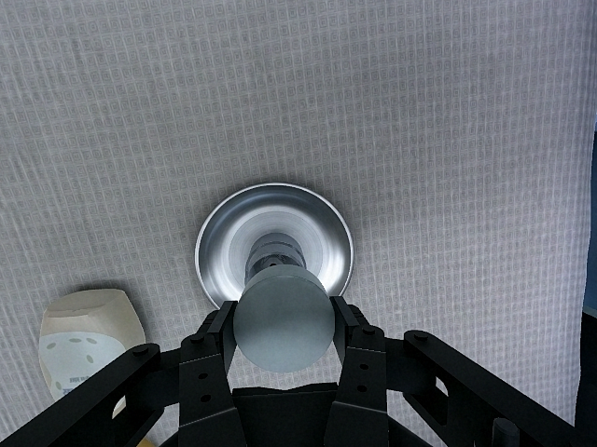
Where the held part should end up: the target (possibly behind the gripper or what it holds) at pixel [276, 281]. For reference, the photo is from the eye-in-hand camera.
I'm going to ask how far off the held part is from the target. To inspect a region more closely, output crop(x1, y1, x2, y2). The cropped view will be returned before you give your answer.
crop(220, 190, 380, 350)
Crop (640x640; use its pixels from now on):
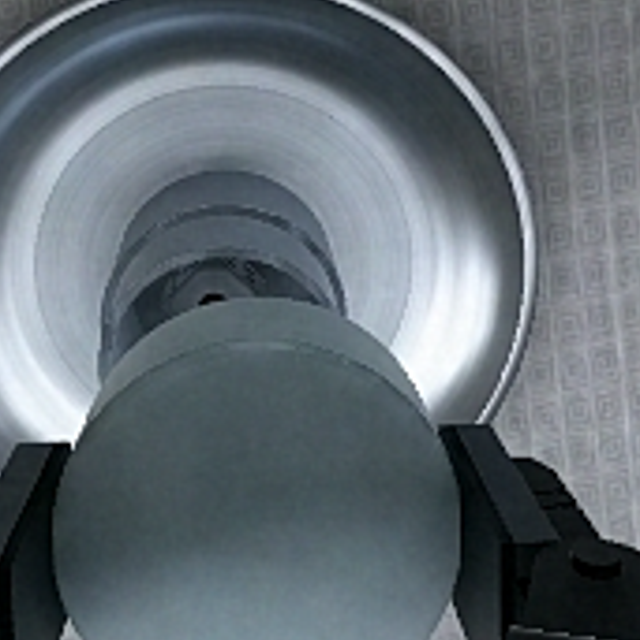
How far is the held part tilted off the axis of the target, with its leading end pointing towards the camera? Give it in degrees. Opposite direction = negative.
-6
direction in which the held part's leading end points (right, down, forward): [-0.06, -0.10, 0.99]
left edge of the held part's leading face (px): [78, 476]
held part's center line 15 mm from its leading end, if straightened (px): [261, 526]
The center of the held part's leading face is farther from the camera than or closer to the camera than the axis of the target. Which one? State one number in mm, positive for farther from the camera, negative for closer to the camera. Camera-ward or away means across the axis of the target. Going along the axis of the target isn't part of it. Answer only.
-0.7
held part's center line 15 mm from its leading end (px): [259, 516]
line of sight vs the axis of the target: 24°
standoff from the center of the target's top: 38.5 mm
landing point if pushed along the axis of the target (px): [252, 361]
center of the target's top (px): [224, 366]
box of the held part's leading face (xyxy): [79, 296, 433, 636]
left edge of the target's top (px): [97, 371]
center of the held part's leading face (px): [258, 469]
